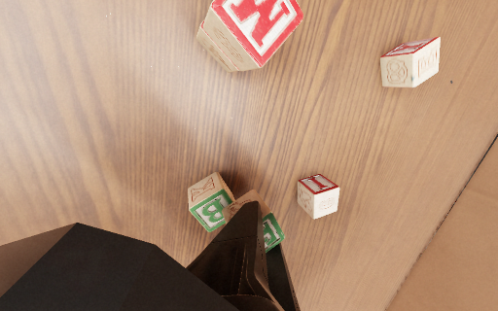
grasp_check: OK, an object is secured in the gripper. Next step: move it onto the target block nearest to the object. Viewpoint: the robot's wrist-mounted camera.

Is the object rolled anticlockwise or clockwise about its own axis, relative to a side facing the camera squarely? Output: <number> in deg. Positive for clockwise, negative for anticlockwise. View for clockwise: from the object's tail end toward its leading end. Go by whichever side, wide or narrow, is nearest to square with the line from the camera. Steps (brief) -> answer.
Across its leading end, its midline runs from (229, 222) to (260, 200)
Square to the camera, that would run from (229, 221) to (261, 201)
So it's rolled about 2° anticlockwise
Final answer: -2
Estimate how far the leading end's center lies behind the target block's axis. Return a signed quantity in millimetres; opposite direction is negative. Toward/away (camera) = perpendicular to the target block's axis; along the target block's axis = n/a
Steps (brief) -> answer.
Leading end at (245, 211), target block at (216, 211)
Gap along the axis ≈ 2.3 mm
Pushed straight on, it lands at (244, 209)
Its miss has a component of 9.2 px away from the viewer
Scale that way ≈ 0.99 px/mm
Offset = 9.2 / 0.99 = 9.3 mm
Final answer: 9.3
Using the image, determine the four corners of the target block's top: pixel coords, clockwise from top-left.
(187, 209), (223, 187), (241, 213), (209, 234)
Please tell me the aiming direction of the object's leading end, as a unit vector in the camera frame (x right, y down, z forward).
[-0.36, -0.33, 0.87]
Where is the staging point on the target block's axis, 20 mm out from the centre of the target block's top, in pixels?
(221, 230)
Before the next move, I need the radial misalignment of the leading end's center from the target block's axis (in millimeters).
23.2
